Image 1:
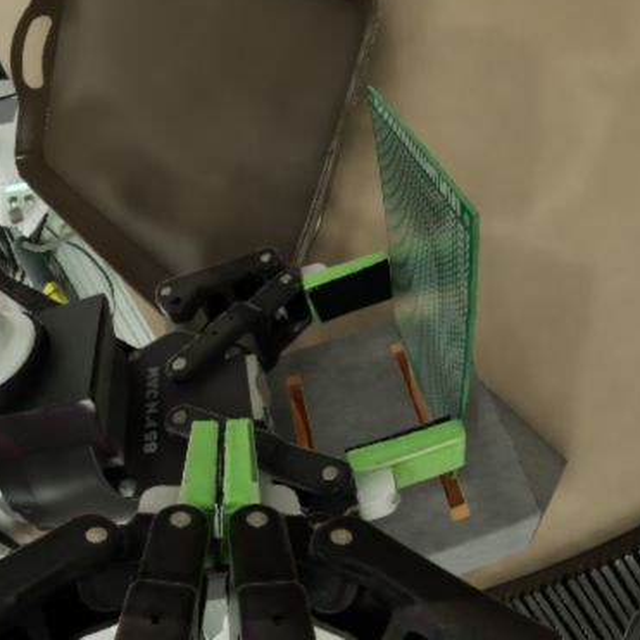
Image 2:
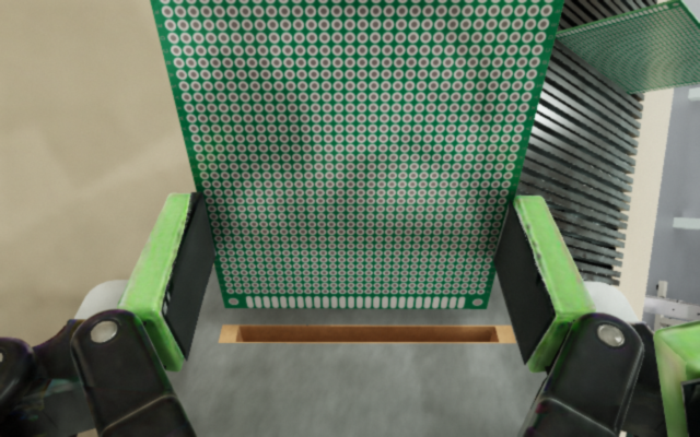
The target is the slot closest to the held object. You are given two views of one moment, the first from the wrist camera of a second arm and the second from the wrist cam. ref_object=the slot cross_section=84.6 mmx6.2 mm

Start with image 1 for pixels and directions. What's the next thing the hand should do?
Tilt the held object's back end 4° left, pivoting on its leading end. Move the held object 3.9 mm towards the camera. Then push it straight in.
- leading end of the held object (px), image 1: (423, 397)
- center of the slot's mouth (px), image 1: (427, 421)
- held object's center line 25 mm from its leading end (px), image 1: (424, 359)
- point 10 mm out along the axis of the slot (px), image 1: (426, 409)
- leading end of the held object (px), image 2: (355, 306)
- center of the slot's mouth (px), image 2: (367, 334)
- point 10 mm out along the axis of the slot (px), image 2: (367, 315)
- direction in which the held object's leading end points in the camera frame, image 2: [0.00, 0.79, 0.62]
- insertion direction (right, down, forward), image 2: [0.00, 0.74, 0.67]
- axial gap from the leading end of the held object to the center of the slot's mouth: 13.8 mm
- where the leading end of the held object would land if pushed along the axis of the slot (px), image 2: (355, 333)
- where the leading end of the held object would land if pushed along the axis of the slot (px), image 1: (425, 414)
